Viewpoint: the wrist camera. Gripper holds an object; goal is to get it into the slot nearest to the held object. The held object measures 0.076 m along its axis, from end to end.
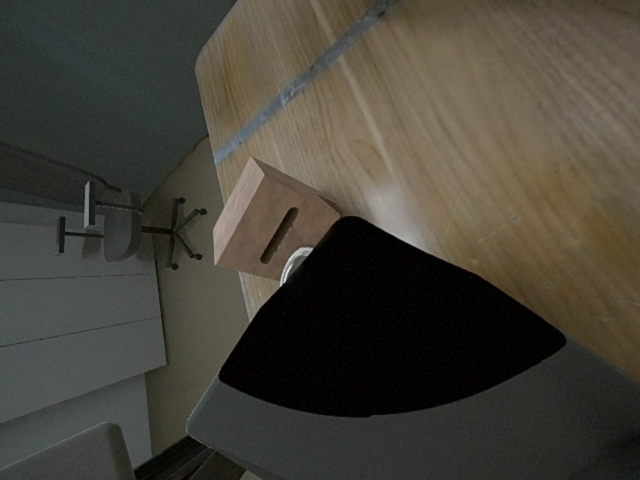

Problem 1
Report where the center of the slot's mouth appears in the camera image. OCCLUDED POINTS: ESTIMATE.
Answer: (279, 236)

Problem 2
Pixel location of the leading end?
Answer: (292, 258)

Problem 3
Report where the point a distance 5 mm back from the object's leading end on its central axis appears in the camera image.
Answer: (295, 264)

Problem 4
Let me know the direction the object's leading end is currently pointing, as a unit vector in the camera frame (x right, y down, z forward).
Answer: [-0.47, -0.56, 0.68]

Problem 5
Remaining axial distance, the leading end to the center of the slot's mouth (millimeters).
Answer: 19 mm

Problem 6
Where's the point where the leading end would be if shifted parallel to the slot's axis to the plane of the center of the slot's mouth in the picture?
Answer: (283, 241)

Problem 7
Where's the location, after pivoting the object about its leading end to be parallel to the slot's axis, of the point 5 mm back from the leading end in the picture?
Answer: (294, 263)

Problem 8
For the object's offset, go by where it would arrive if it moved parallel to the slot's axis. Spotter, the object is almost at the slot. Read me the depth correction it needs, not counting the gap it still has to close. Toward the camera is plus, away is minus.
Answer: +4 mm

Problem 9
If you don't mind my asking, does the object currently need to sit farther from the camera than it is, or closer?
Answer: closer

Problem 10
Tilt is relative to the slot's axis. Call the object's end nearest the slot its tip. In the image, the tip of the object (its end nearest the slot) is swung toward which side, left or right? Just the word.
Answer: left

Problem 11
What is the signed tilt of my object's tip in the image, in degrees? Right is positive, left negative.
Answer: -3°

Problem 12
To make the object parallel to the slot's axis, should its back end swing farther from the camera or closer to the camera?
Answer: Closer

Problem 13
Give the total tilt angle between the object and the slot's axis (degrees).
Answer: 8°
